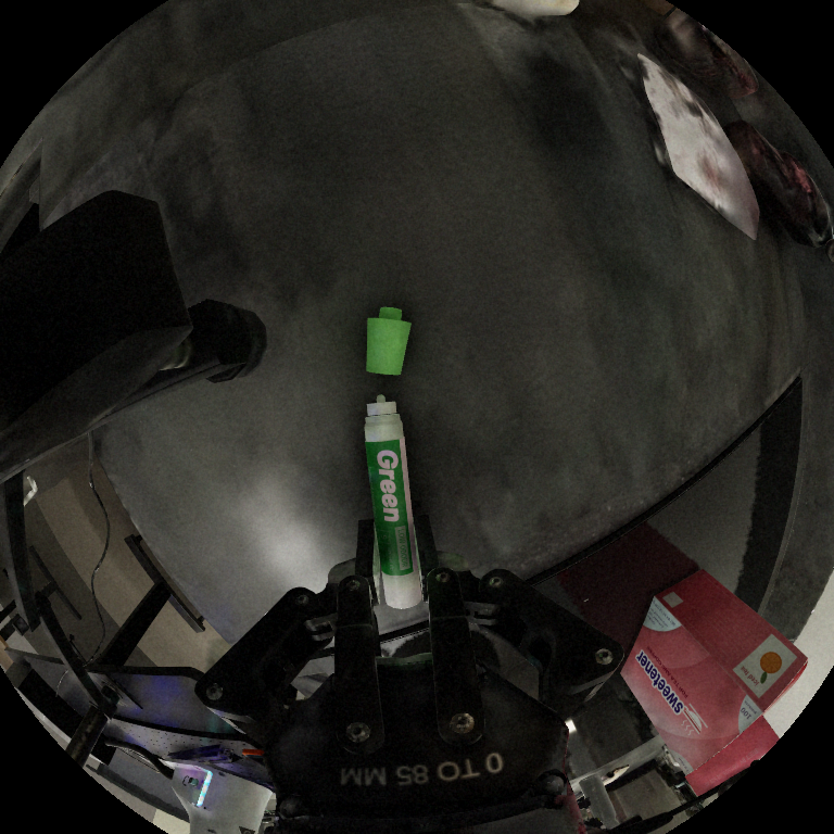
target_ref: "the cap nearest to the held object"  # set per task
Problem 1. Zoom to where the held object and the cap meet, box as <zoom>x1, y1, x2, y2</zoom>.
<zoom>290, 310, 470, 490</zoom>
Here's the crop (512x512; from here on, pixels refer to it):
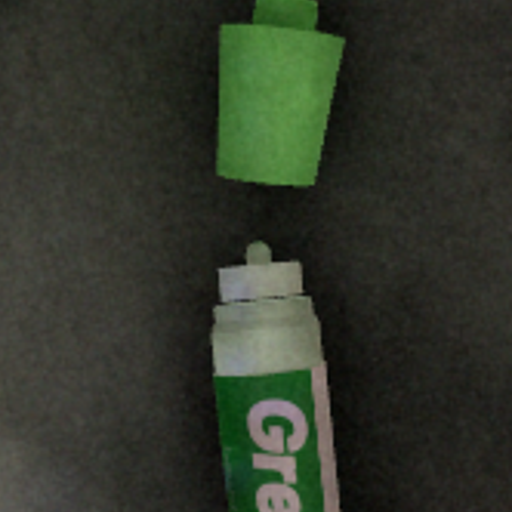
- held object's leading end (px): [257, 241]
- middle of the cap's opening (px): [265, 178]
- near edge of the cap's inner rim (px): [265, 182]
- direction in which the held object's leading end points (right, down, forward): [-0.09, -0.99, -0.04]
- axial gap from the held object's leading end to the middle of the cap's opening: 10.0 mm
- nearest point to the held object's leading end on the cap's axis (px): [258, 242]
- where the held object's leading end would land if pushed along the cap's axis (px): [264, 178]
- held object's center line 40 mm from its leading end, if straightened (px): [234, 477]

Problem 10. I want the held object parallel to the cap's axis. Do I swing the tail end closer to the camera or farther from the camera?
farther

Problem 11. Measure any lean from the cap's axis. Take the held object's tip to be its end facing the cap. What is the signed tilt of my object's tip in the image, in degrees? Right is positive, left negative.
-11°

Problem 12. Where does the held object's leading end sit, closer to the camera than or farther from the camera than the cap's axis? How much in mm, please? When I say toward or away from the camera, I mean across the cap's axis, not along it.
Unclear from this view: somewhere between 14.0 mm closer and 8.0 mm farther. A closer look or another angle would help.
